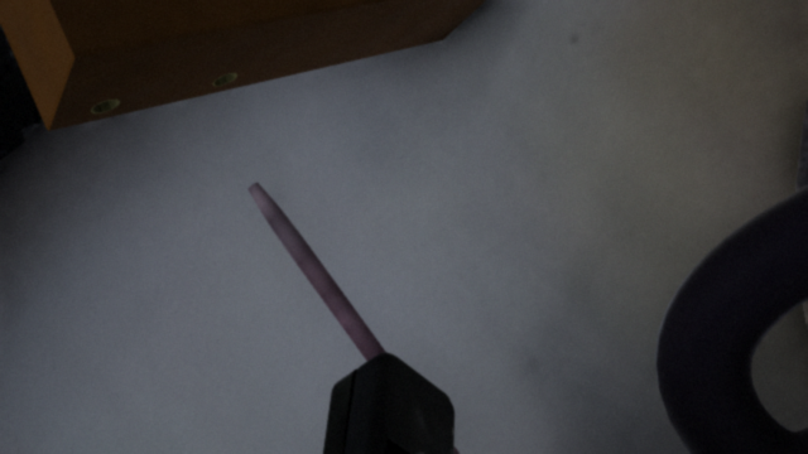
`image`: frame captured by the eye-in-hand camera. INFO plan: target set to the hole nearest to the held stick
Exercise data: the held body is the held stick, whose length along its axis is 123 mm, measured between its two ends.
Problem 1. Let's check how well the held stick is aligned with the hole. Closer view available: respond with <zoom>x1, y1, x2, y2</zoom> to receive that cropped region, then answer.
<zoom>80, 20, 360, 300</zoom>
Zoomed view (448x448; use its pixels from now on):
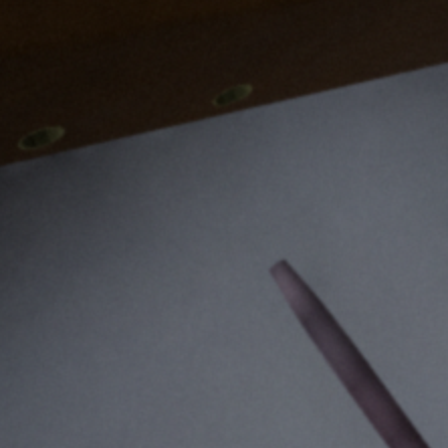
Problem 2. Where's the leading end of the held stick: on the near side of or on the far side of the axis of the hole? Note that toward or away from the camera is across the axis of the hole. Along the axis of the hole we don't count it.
Far side
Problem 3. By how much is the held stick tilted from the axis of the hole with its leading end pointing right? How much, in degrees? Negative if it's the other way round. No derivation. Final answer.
-11.0
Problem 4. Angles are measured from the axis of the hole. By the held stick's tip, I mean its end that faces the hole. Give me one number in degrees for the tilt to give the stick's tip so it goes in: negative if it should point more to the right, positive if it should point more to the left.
-11.0°
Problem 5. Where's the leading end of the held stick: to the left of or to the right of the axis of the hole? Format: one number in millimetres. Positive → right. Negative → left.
-4
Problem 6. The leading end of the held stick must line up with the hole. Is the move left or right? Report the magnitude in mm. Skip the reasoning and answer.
4 mm right
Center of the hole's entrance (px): [232, 95]
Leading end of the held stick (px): [277, 265]
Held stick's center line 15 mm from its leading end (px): [343, 357]
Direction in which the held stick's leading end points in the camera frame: [-0.59, -0.81, 0.04]
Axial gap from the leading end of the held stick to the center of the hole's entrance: 22 mm
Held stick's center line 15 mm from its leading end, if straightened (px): [324, 368]
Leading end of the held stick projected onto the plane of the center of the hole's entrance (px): [209, 117]
